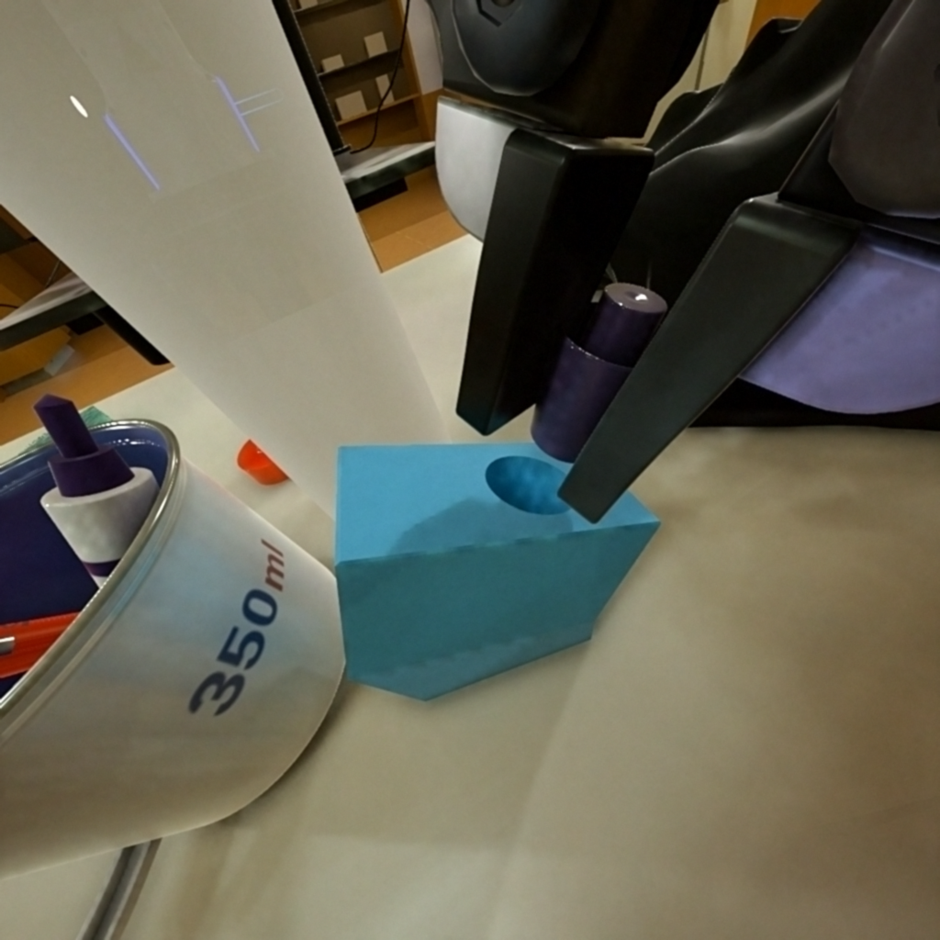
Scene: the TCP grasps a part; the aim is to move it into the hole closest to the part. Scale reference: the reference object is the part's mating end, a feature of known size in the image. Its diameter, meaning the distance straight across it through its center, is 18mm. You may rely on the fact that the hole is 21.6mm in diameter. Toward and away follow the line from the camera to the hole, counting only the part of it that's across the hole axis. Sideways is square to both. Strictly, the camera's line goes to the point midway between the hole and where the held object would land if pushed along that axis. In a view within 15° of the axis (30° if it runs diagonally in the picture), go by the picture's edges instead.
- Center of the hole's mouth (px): [531, 482]
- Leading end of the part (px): [566, 435]
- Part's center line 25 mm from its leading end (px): [624, 319]
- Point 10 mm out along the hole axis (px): [543, 444]
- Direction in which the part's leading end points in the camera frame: [-0.11, 0.59, 0.80]
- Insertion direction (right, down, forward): [-0.16, 0.81, 0.57]

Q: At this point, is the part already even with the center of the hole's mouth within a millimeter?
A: No
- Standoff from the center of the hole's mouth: 13.2 mm
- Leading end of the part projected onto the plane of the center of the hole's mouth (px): [547, 485]
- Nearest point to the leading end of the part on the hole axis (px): [548, 431]
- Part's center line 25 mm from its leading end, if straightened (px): [616, 302]

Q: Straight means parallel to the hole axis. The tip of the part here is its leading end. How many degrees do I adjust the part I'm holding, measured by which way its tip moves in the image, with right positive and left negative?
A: 4°

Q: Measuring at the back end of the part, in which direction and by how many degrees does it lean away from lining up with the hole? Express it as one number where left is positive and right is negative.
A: -4°

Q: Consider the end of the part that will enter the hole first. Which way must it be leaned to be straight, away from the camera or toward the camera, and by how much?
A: Toward the camera, 18°

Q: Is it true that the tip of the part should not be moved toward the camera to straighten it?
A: No
